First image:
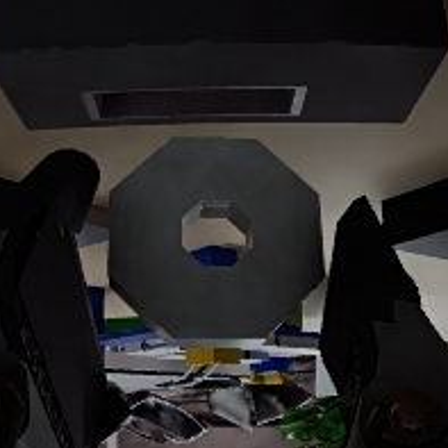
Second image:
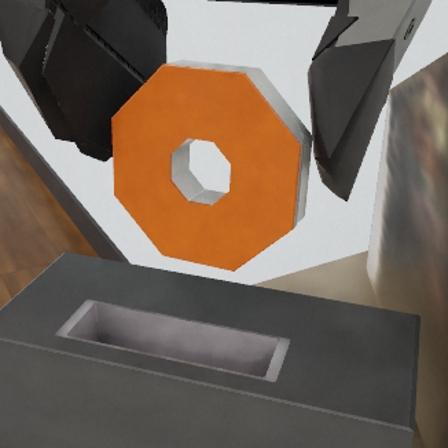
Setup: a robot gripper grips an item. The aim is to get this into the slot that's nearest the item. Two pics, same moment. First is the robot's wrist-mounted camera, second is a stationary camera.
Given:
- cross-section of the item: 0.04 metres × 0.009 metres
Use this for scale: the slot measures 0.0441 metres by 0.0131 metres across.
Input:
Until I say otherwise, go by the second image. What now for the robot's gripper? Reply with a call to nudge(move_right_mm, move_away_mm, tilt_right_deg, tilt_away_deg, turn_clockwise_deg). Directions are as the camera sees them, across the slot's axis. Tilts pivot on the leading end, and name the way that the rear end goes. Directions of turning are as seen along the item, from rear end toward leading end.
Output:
nudge(-7.3, -8.2, -2, -5, -5)

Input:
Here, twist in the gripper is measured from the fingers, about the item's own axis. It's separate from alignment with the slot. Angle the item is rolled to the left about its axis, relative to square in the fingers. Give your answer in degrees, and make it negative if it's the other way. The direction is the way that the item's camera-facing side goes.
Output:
6
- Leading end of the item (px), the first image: (212, 147)
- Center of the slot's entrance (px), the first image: (194, 102)
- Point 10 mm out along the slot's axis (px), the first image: (194, 143)
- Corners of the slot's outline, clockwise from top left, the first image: (91, 93), (296, 88), (289, 114), (100, 118)
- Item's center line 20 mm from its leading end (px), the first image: (215, 240)
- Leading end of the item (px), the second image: (205, 256)
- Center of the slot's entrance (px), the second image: (173, 337)
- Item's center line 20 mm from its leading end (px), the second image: (208, 166)
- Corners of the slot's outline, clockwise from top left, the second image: (95, 302), (279, 339), (264, 377), (65, 335)
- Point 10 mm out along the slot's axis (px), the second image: (171, 298)
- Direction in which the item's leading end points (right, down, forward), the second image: [-0.05, 0.92, 0.39]
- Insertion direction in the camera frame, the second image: [-0.03, 0.88, 0.47]
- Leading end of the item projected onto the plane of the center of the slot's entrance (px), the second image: (205, 314)
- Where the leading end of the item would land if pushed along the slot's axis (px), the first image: (211, 80)
